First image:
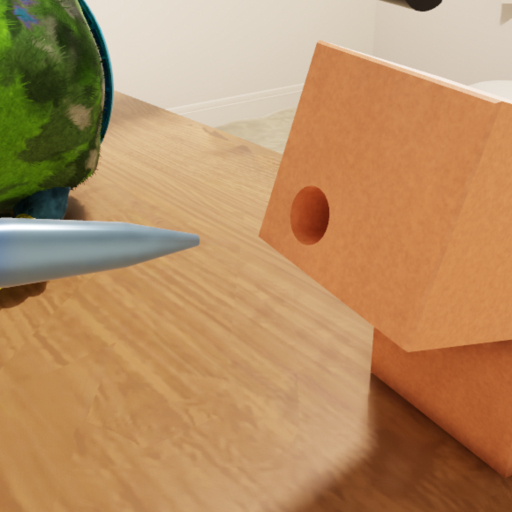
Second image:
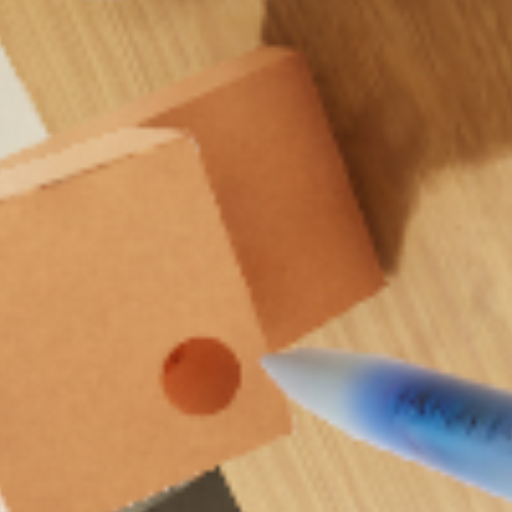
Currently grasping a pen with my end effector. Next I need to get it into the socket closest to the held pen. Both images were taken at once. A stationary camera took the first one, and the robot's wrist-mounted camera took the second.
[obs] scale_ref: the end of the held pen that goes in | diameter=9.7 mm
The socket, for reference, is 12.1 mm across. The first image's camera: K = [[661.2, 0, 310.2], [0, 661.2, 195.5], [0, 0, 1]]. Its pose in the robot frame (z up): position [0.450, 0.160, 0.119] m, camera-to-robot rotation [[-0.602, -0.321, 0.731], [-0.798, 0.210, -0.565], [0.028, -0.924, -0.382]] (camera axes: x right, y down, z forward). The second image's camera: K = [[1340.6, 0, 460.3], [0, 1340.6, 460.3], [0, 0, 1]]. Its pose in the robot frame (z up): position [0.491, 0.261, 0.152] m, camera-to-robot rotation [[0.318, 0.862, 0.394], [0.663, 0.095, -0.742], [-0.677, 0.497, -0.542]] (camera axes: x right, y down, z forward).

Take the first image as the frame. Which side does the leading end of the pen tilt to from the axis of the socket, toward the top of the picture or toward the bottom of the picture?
Up
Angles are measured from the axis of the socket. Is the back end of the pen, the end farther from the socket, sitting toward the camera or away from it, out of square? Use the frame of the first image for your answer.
Away from it
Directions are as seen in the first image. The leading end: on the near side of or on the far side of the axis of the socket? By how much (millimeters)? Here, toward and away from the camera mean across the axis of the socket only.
Near side, 5 mm
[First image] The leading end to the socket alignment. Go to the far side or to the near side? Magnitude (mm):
Far side, 5 mm
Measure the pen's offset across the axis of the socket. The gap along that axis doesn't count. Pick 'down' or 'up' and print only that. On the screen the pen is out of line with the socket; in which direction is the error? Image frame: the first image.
down
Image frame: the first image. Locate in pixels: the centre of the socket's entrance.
[309, 215]
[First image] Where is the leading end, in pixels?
[196, 240]
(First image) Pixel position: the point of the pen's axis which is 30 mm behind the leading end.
[7, 252]
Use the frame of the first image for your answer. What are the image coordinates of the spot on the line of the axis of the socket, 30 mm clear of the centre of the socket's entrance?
[179, 206]
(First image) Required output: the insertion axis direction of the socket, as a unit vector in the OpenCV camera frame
[0.75, 0.07, 0.65]
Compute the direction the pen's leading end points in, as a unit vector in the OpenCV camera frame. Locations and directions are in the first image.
[0.78, -0.02, 0.63]
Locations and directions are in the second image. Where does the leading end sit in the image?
[267, 361]
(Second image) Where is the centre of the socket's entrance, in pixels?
[201, 377]
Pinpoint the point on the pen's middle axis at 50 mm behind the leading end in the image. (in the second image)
[467, 430]
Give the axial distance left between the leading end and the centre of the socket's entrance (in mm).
29 mm
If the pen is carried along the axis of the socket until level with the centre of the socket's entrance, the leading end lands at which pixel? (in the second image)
[207, 327]
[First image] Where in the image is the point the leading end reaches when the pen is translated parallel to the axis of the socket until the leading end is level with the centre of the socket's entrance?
[323, 244]
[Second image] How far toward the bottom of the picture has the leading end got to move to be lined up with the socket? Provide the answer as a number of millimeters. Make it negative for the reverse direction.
7
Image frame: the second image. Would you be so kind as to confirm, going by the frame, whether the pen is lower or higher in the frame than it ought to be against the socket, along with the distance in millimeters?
Higher, 7 mm
